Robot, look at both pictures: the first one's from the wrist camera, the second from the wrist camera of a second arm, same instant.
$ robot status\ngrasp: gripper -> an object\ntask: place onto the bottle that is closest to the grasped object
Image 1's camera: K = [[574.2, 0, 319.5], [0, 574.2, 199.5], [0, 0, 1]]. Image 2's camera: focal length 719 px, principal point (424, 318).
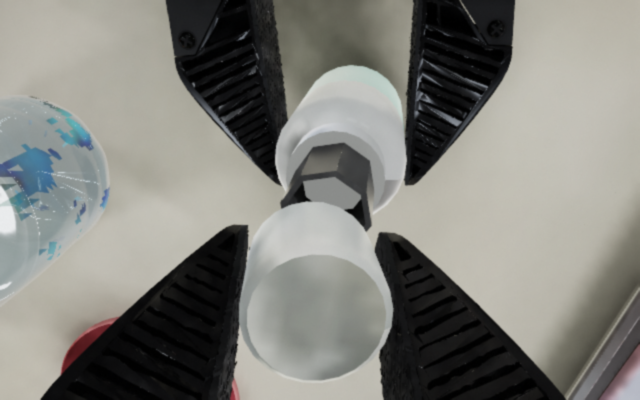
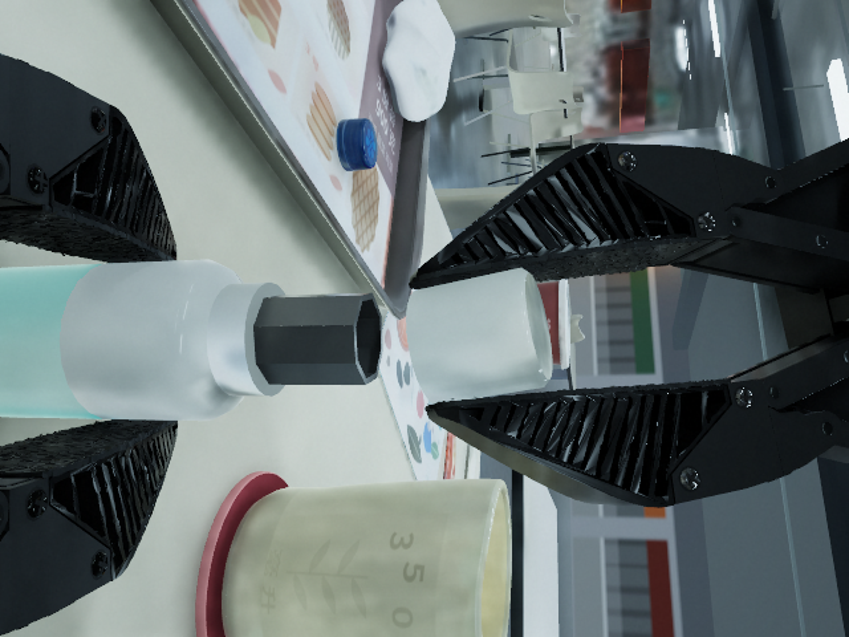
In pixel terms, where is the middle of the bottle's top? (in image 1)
(325, 214)

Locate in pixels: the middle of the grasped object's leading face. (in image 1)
(311, 261)

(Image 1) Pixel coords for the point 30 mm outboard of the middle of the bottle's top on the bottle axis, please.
(308, 276)

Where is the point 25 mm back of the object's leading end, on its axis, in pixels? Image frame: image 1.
(316, 315)

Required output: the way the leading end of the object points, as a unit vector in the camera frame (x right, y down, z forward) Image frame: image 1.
[-0.05, -0.28, 0.96]

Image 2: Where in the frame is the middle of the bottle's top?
(369, 338)

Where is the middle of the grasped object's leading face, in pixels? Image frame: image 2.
(428, 346)

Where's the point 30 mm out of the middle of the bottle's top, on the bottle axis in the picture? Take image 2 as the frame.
(499, 336)

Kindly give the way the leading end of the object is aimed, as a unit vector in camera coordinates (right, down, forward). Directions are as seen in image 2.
[-0.93, 0.19, 0.31]

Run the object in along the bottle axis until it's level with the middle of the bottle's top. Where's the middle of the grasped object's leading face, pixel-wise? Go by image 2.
(377, 347)

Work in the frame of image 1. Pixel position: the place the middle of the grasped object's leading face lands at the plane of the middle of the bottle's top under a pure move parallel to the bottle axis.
(317, 237)

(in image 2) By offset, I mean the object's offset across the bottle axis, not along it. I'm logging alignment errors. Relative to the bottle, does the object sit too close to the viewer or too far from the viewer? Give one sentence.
It sits too far from the viewer.

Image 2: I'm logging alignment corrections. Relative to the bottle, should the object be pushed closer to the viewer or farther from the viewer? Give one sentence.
It should be pushed closer to the viewer.

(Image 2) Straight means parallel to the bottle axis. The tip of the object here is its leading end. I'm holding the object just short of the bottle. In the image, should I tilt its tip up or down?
Up

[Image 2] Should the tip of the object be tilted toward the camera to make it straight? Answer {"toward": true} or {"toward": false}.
{"toward": true}

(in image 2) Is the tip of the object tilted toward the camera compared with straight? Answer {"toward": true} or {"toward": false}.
{"toward": false}

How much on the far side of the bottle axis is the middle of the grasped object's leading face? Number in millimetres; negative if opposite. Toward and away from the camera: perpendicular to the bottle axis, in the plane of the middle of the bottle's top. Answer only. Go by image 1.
6.3

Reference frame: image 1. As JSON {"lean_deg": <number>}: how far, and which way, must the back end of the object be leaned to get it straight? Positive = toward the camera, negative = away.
{"lean_deg": -7}

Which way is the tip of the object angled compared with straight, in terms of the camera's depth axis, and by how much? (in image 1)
Away from the camera, 7°
